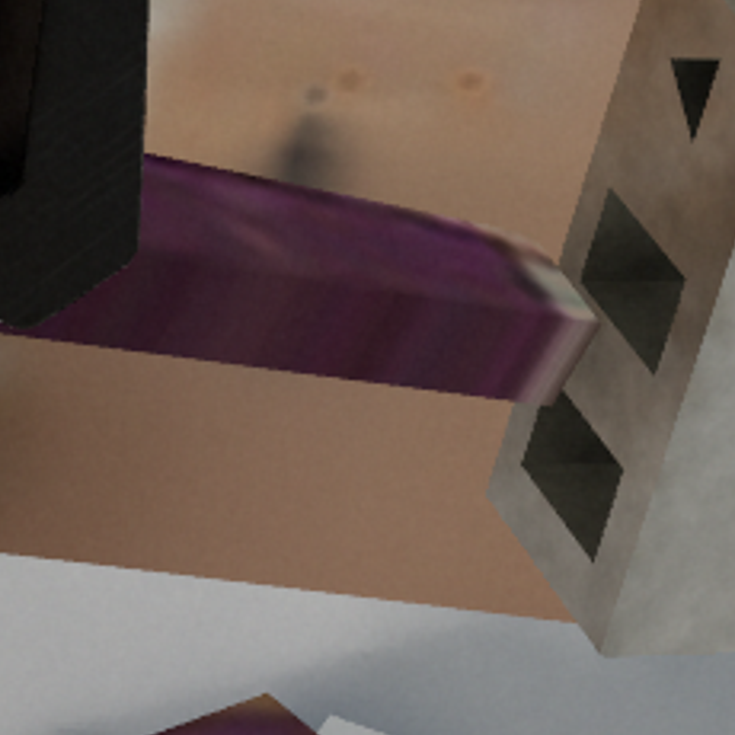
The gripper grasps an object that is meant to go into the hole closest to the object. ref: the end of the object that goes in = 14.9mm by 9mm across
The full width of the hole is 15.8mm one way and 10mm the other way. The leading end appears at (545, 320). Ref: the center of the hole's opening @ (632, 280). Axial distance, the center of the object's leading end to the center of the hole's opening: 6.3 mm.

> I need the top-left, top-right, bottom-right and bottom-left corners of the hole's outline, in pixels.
(609, 185), (686, 279), (654, 376), (579, 281)
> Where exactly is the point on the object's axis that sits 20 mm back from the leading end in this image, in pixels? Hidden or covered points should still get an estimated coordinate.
(372, 290)
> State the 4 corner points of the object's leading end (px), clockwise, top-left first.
(532, 234), (608, 325), (558, 407), (484, 315)
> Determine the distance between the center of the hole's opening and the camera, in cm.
43.7 cm
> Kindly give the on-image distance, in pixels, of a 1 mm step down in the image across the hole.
11.4
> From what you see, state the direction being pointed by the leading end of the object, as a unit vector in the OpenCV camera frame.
[0.68, 0.17, 0.72]
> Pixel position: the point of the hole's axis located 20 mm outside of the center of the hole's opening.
(430, 278)
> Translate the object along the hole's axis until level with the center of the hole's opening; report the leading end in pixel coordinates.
(607, 320)
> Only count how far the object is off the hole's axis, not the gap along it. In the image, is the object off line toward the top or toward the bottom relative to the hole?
Toward the bottom
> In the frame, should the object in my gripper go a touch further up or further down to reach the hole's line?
up
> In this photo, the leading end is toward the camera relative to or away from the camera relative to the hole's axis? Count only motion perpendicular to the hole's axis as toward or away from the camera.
away
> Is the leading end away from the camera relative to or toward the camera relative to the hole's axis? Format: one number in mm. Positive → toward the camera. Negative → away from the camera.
-4.3
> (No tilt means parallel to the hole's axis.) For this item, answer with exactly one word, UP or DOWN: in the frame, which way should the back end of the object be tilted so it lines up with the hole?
DOWN
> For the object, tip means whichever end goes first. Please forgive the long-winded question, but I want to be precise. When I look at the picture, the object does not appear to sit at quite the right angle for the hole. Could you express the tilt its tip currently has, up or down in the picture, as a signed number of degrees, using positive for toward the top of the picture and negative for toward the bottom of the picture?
-7.2°
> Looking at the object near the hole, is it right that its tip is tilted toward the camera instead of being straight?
No
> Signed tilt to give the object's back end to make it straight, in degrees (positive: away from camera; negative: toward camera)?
+13.0°
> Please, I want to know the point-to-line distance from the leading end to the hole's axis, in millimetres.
5.6 mm
